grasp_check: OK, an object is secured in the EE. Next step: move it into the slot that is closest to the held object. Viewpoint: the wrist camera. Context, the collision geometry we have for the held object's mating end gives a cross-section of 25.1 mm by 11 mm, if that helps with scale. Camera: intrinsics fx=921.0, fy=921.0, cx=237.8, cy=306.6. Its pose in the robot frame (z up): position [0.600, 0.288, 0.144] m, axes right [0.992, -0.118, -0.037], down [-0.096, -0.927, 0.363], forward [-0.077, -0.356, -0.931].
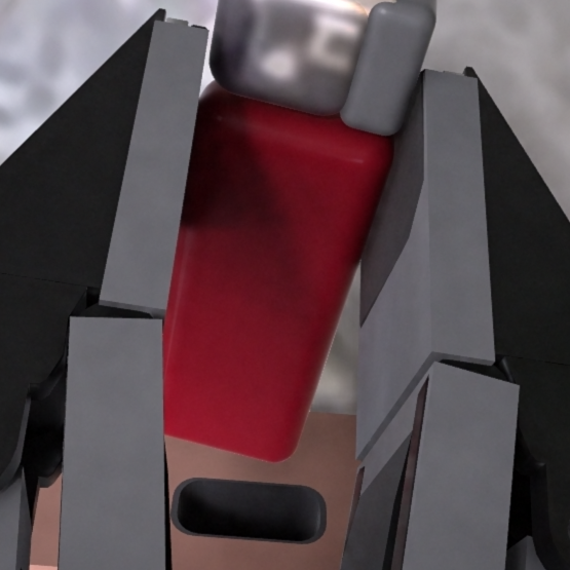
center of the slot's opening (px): [248, 509]
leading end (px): [220, 433]
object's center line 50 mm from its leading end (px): [283, 185]
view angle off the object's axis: 41°
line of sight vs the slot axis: 36°
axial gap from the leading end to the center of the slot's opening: 22.5 mm

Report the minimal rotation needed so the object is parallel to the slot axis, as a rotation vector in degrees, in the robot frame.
[0, -3, 7]

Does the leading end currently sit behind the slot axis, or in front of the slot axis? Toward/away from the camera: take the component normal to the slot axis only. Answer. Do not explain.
in front

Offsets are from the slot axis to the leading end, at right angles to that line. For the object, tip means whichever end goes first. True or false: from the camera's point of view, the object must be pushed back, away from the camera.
True

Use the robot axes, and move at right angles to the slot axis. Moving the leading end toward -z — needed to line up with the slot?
yes

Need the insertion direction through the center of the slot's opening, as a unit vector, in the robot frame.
[-0.16, -0.92, -0.35]

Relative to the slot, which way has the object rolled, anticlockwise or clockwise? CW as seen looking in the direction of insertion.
clockwise

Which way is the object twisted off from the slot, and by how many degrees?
Clockwise, 7°

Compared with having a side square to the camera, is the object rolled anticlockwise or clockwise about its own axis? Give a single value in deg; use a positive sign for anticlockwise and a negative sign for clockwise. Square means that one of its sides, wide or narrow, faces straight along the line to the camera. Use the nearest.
-1

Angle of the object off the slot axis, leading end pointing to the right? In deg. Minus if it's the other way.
-8

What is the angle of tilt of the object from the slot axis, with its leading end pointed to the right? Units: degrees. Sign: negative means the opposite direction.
-8

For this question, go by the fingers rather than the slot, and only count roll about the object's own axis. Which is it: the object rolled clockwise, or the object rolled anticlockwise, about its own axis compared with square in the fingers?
clockwise
